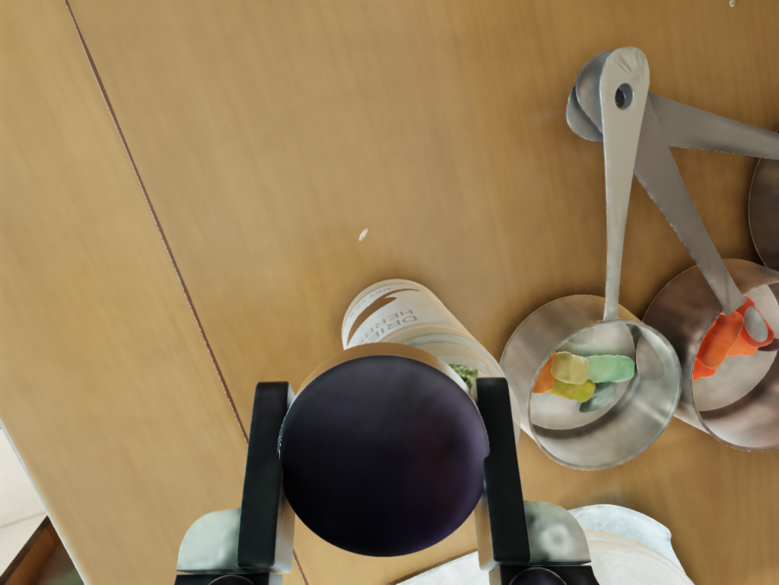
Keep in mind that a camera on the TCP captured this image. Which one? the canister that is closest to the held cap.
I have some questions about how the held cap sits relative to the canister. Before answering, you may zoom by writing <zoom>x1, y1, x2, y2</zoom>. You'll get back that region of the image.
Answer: <zoom>150, 105, 630, 585</zoom>
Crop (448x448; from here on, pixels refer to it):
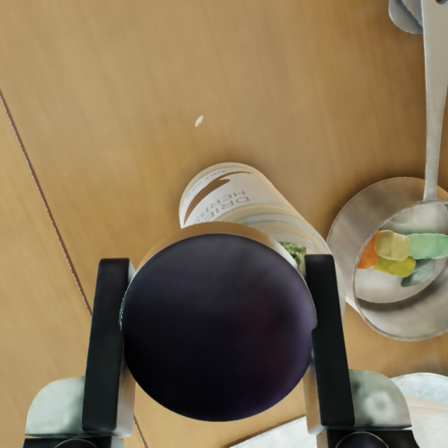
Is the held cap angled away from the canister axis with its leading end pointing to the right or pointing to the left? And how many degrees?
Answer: right, 5.5°
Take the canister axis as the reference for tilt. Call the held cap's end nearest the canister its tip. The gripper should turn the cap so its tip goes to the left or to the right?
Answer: So the tip goes to the left.
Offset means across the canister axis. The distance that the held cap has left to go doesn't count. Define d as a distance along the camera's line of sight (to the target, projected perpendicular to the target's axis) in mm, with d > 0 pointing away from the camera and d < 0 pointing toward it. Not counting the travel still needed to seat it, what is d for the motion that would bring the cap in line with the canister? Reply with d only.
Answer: 7.2
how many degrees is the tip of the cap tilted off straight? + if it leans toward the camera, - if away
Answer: -6.5°
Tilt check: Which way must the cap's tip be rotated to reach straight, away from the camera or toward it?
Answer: The tip must be rotated 6.5° toward the camera.
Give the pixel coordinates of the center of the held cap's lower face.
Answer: (218, 309)
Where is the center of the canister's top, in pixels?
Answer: (274, 304)
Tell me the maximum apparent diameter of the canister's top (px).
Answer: 150 px
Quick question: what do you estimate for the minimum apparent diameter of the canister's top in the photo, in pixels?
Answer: 133 px
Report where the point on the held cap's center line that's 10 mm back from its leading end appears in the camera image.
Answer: (217, 327)
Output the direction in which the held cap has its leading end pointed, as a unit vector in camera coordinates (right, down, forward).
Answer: [0.00, -0.15, 0.99]
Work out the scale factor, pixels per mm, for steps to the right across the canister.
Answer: 3.9
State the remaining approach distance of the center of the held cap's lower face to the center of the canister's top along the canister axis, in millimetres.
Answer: 5.3 mm
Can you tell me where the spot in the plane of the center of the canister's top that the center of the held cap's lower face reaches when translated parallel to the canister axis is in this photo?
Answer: (215, 299)
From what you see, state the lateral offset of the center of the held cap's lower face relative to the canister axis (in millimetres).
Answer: 15.3 mm
